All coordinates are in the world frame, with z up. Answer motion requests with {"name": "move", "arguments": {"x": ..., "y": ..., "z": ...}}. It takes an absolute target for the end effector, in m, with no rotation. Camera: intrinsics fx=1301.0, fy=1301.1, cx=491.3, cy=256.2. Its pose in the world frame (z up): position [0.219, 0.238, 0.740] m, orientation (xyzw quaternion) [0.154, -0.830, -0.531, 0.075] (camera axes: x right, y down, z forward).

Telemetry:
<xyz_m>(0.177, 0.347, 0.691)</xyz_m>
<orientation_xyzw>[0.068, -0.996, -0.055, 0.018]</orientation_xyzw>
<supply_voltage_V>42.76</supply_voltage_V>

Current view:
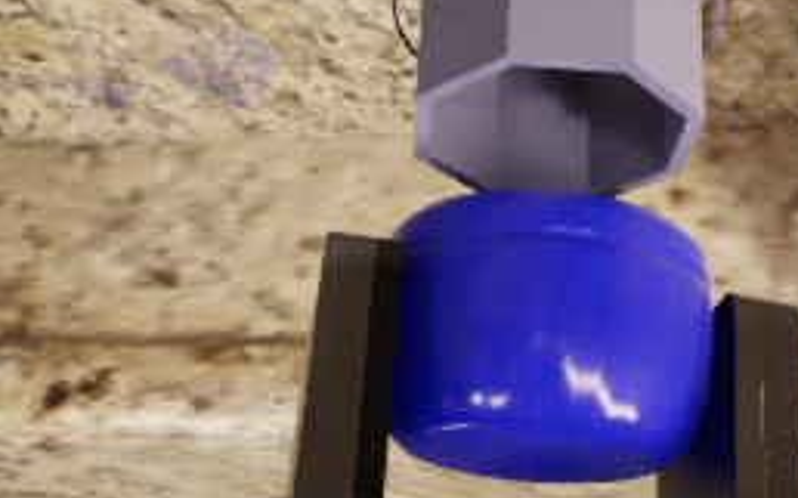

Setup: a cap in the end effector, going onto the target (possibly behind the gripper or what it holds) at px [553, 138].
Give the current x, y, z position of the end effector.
(0.177, 0.347, 0.691)
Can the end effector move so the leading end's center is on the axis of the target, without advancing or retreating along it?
{"name": "move", "arguments": {"x": 0.182, "y": 0.333, "z": 0.691}}
